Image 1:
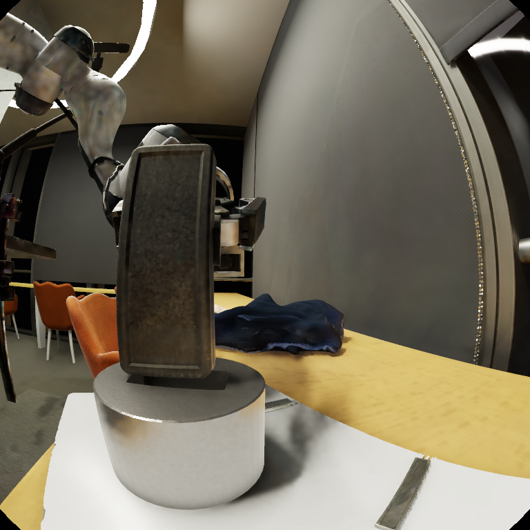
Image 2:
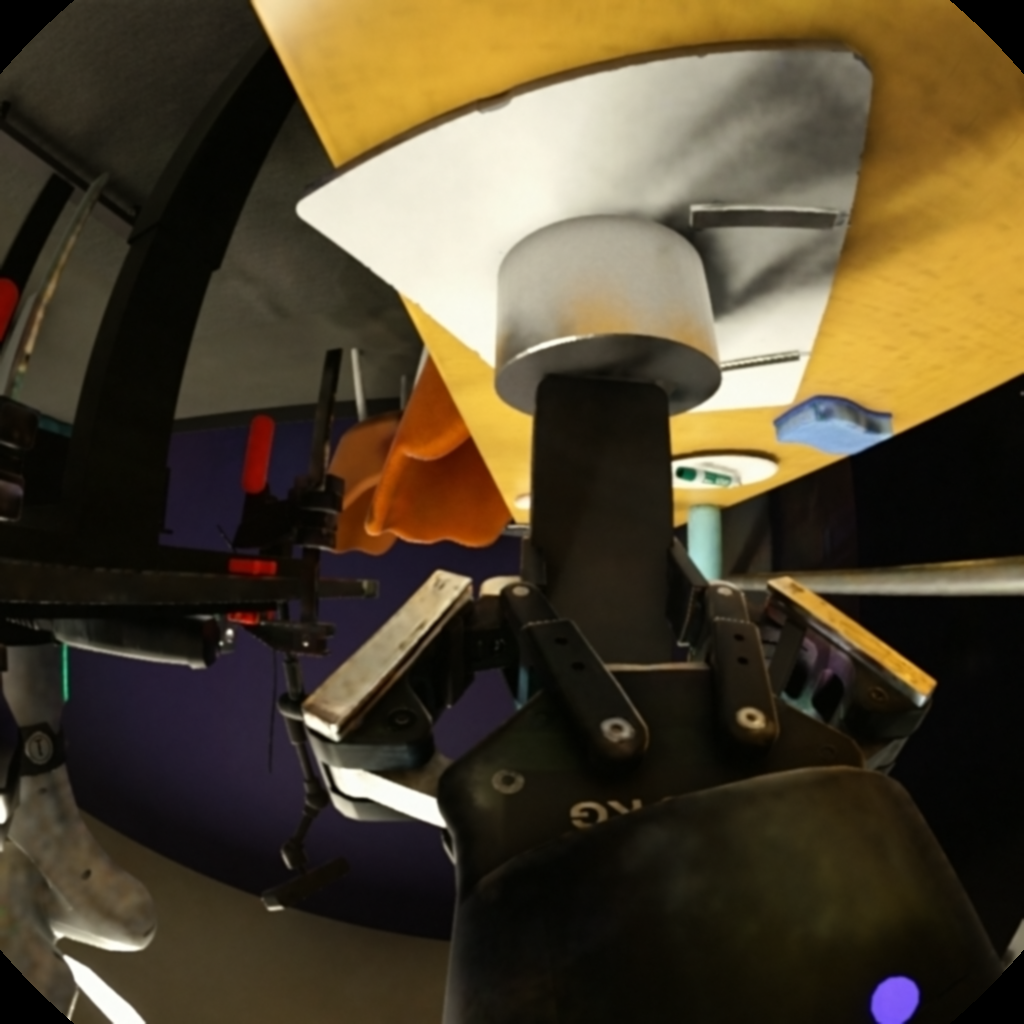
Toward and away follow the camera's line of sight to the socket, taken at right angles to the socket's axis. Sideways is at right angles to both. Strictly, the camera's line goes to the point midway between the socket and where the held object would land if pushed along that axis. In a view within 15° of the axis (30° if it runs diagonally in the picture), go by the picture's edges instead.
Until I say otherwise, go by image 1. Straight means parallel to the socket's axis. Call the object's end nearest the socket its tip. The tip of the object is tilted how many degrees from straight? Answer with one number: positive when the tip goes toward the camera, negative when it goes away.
+2.2°
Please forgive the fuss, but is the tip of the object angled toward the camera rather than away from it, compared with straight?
Yes
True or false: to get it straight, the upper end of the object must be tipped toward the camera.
True
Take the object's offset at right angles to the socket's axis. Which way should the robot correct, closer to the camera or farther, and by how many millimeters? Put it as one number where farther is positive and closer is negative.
-4.2 mm
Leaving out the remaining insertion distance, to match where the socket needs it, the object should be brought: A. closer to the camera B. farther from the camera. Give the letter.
A
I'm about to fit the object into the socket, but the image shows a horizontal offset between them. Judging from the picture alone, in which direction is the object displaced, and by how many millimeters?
Left, 4.5 mm.
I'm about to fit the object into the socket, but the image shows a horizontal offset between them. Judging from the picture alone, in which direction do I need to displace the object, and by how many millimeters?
Right, 4.5 mm.
